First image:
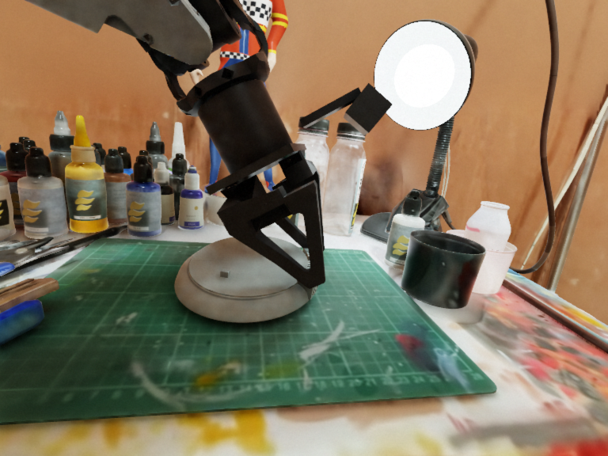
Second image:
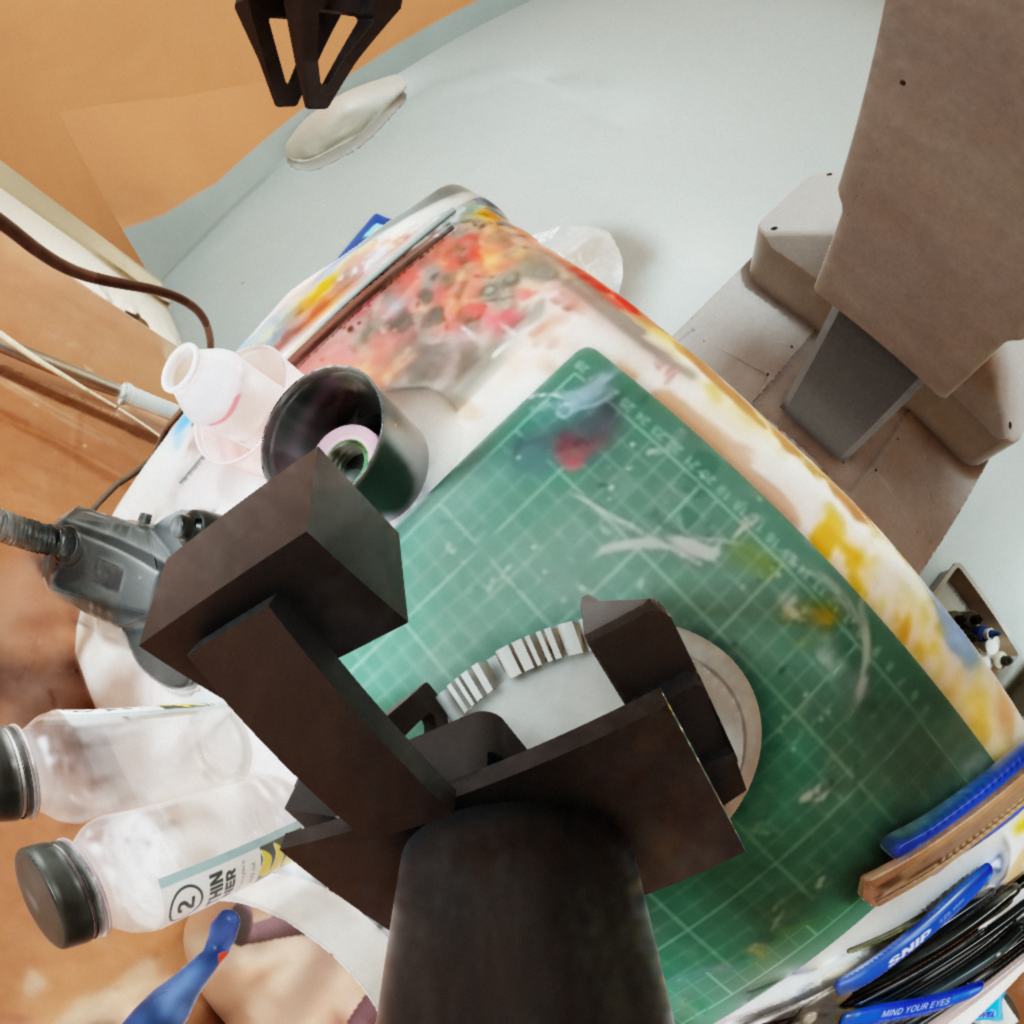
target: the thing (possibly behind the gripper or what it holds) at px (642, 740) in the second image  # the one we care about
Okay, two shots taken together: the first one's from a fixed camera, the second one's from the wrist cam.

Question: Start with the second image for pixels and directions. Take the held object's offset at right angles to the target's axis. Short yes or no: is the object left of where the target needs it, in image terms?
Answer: Yes

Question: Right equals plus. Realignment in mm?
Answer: 25 mm

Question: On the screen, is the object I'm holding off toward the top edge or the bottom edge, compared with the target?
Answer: bottom
